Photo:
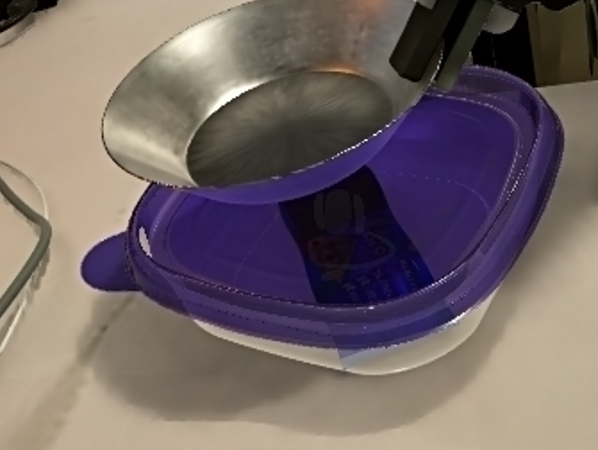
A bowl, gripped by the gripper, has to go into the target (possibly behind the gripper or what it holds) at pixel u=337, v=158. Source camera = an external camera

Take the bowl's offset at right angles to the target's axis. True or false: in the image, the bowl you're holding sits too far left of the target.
True
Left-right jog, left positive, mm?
-16.1 mm
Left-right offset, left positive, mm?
16.1 mm
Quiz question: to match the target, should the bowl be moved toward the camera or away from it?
Away from it
